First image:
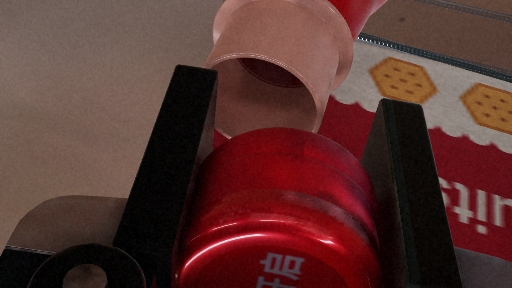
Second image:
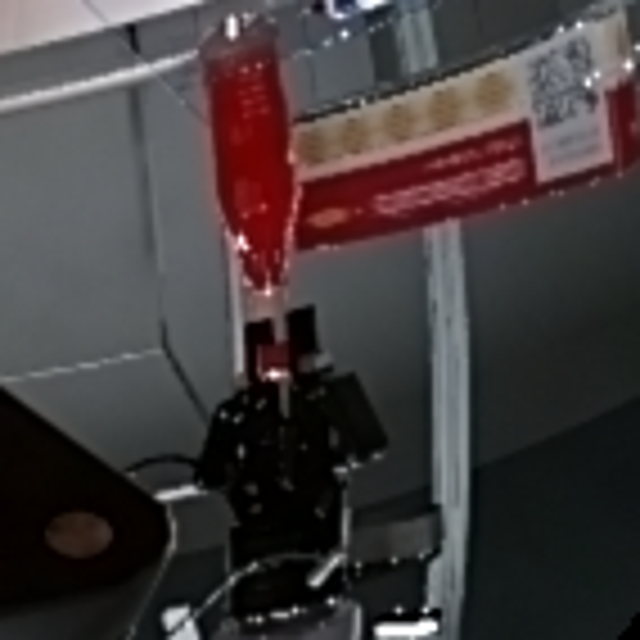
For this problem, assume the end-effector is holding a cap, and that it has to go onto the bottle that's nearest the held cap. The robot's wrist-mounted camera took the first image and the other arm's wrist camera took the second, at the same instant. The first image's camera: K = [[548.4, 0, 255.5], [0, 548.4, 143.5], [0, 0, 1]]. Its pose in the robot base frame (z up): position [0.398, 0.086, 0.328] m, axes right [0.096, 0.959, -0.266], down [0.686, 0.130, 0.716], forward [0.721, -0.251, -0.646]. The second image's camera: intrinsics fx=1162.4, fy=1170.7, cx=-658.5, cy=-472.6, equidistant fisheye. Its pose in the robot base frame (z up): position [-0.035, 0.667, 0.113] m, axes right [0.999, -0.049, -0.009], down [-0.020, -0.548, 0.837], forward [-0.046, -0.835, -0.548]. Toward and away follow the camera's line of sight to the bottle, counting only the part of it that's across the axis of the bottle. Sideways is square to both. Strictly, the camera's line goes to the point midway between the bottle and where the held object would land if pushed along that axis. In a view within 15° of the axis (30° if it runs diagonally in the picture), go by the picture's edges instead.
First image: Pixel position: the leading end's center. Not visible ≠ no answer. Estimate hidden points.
(283, 201)

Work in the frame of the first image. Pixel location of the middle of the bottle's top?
(257, 107)

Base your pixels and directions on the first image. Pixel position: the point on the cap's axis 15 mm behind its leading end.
(275, 275)

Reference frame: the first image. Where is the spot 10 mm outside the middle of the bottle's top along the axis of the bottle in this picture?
(241, 147)

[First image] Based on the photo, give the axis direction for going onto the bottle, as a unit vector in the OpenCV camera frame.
[0.27, -0.72, 0.65]

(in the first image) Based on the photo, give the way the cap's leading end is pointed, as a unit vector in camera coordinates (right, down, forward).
[0.11, -0.58, 0.81]

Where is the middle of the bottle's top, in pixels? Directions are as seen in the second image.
(267, 314)

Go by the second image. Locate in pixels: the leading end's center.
(280, 343)

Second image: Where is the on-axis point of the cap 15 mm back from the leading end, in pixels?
(280, 367)

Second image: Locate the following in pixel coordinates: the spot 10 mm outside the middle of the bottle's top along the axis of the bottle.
(268, 330)

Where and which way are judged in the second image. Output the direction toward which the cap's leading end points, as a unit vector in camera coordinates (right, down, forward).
[0.22, -0.72, 0.66]

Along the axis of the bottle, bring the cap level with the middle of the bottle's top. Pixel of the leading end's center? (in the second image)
(278, 313)

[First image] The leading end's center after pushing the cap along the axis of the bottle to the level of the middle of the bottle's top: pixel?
(307, 118)

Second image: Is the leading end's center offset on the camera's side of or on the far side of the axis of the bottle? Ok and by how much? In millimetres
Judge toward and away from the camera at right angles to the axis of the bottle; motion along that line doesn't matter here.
camera's side, 6.2 mm

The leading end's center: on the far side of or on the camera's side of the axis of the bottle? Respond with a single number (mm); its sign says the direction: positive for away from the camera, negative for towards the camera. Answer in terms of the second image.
-6.2

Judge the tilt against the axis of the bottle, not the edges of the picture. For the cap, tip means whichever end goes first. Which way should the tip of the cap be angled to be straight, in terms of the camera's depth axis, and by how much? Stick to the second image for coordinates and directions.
Toward the camera, 15.0°

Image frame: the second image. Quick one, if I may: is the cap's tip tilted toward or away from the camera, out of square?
Away

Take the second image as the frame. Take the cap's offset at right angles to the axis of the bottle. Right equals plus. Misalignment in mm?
6.9 mm

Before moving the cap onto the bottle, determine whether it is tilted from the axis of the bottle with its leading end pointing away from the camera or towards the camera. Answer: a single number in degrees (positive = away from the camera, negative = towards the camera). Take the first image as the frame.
14.0

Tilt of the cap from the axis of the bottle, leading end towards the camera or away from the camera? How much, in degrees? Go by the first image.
away, 14.0 degrees
